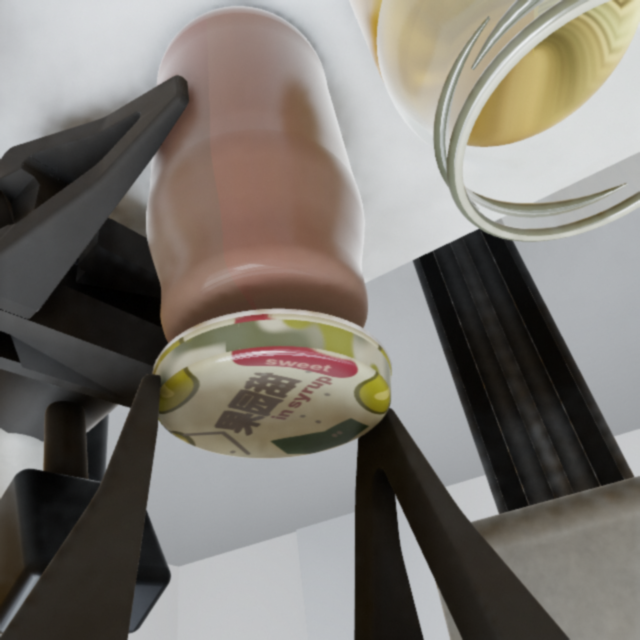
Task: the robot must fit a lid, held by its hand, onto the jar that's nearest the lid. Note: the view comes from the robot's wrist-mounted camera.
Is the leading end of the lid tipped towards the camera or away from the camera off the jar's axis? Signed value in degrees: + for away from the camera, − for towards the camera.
-1
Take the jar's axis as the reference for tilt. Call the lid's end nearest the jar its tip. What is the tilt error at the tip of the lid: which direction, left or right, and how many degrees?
Right, 4°
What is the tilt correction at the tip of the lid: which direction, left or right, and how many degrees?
Left, 4°
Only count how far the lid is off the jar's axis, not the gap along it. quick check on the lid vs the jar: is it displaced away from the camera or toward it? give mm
away from the camera, 5.7 mm
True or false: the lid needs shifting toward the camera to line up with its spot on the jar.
True
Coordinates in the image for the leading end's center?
(274,379)
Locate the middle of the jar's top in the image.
(268,332)
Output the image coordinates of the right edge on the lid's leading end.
(390,372)
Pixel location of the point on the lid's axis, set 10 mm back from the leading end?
(275,415)
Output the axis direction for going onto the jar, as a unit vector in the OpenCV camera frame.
[-0.14, -0.79, 0.60]
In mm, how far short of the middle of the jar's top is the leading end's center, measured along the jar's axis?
10.3 mm
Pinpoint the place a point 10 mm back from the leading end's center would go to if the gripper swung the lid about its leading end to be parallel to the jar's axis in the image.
(278,414)
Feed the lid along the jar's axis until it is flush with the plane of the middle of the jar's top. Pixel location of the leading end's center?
(271,345)
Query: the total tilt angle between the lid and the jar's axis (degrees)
4 deg
